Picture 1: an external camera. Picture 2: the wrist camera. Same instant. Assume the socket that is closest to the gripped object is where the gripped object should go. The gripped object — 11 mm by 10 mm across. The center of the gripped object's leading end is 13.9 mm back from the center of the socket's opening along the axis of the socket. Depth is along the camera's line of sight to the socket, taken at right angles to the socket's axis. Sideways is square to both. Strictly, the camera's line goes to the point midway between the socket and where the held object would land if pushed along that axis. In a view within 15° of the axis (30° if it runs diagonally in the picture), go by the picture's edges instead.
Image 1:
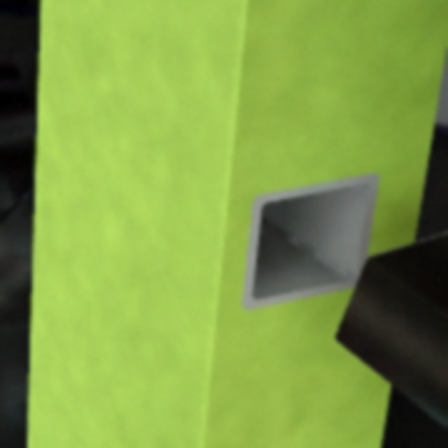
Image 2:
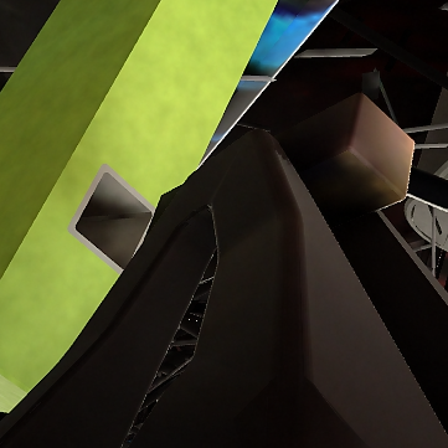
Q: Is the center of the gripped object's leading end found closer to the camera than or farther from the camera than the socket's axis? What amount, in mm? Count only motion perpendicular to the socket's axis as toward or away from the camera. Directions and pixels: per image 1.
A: 3 mm closer

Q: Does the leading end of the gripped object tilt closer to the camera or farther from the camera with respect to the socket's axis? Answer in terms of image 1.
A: Closer

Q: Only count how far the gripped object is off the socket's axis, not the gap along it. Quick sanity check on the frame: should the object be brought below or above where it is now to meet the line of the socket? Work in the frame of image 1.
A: Below
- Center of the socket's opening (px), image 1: [309, 242]
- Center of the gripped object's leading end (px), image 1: [391, 284]
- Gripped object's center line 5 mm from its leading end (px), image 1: [436, 317]
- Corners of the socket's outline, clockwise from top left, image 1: [262, 203], [369, 182], [355, 279], [251, 300]
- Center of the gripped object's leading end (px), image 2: [176, 240]
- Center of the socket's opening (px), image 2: [115, 220]
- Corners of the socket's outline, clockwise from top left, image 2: [105, 170], [153, 213], [125, 271], [73, 228]
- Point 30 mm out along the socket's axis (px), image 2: [250, 211]
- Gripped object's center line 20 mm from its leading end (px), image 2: [269, 196]
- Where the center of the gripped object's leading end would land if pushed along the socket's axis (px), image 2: [118, 242]
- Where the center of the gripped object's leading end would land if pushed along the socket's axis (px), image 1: [291, 224]

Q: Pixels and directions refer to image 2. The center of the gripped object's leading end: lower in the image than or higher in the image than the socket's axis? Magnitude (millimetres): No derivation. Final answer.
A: 3 mm lower

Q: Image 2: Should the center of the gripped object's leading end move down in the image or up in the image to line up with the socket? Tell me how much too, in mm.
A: 3 mm up
